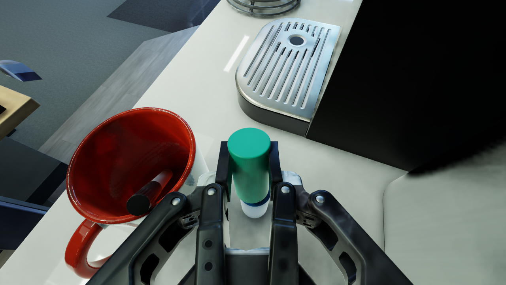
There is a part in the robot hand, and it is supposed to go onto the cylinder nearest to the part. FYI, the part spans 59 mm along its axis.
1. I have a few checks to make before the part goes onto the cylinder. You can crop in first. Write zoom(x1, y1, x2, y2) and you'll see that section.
zoom(190, 120, 300, 230)
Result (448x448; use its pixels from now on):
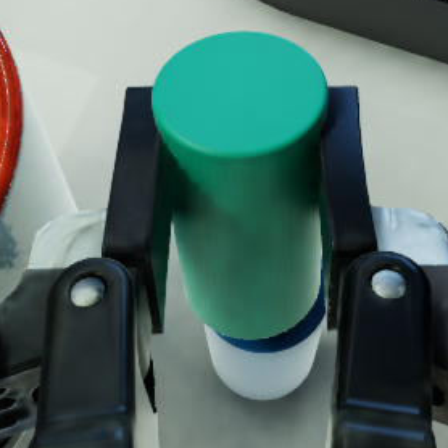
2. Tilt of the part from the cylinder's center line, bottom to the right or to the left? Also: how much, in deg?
1° right
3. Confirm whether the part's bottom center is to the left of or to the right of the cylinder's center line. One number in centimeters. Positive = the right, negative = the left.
-0.3
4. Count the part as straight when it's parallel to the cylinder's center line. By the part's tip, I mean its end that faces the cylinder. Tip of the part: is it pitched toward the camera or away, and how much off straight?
Toward, 15°
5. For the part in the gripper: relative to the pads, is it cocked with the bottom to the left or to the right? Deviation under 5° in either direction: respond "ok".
ok
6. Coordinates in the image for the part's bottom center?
(251, 278)
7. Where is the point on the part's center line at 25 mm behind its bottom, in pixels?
(247, 209)
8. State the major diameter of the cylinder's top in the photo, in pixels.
135
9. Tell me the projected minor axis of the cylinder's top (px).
130
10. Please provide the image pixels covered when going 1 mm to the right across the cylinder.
4.5
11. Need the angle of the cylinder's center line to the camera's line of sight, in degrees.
16
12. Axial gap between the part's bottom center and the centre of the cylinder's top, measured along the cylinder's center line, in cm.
0.4 cm
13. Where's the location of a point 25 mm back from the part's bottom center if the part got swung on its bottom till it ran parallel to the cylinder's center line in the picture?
(250, 239)
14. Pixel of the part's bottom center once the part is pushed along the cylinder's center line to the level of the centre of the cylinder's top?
(252, 284)
